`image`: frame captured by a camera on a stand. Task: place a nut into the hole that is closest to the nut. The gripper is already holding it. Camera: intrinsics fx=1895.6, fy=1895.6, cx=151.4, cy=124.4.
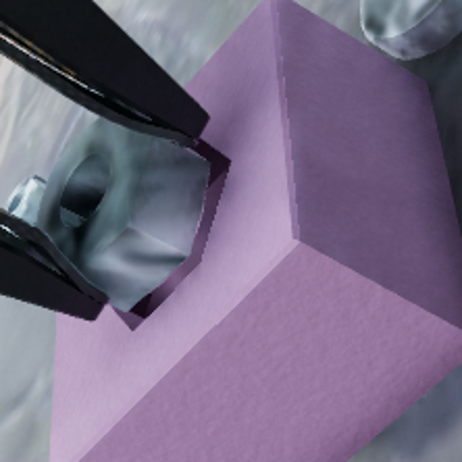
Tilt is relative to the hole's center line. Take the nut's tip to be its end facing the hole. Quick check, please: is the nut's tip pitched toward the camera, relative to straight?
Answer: No
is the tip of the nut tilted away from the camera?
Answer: yes
